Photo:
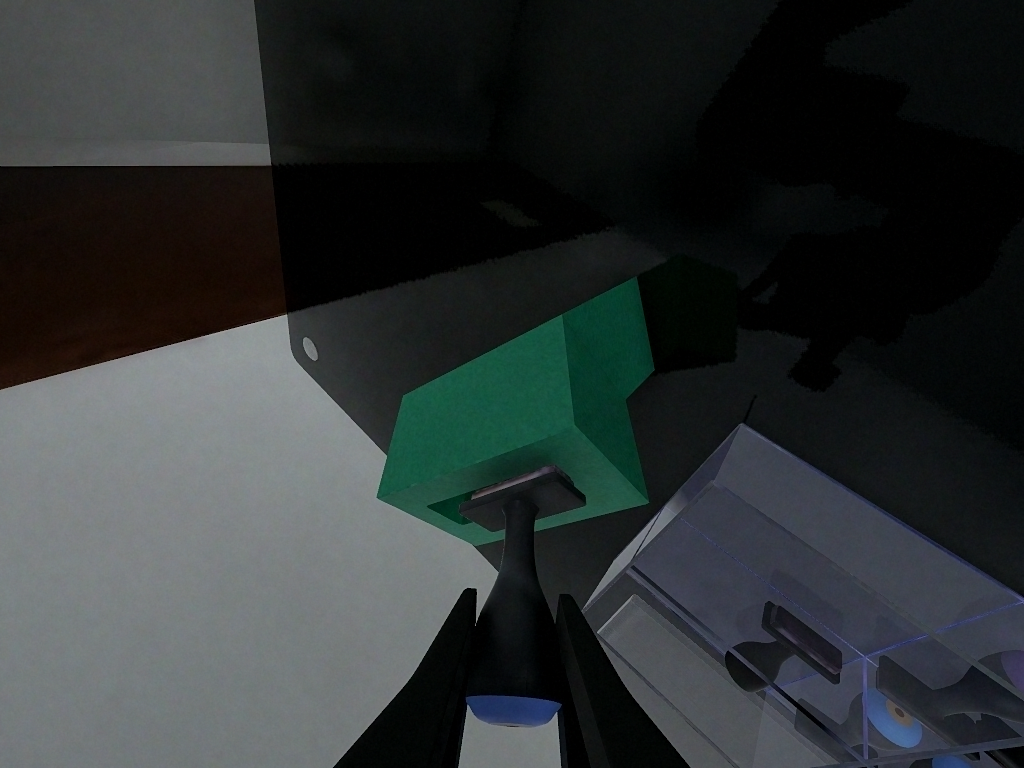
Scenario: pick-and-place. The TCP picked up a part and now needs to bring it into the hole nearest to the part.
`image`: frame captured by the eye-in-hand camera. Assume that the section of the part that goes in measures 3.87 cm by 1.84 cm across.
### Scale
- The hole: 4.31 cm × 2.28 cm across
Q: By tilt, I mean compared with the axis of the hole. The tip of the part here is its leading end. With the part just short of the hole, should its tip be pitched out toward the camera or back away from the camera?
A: Out toward the camera

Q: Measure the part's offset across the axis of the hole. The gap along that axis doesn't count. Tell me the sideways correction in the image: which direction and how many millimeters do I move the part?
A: Left, 13 mm

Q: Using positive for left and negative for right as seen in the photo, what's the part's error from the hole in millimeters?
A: -13 mm

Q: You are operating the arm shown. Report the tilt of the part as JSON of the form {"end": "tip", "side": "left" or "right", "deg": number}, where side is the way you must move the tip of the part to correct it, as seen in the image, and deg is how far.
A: {"end": "tip", "side": "left", "deg": 2}

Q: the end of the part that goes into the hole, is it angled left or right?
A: right

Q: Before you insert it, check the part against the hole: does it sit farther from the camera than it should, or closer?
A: Closer

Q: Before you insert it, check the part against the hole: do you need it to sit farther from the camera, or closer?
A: Farther

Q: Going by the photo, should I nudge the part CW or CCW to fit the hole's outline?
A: Nudge it 3° CW.
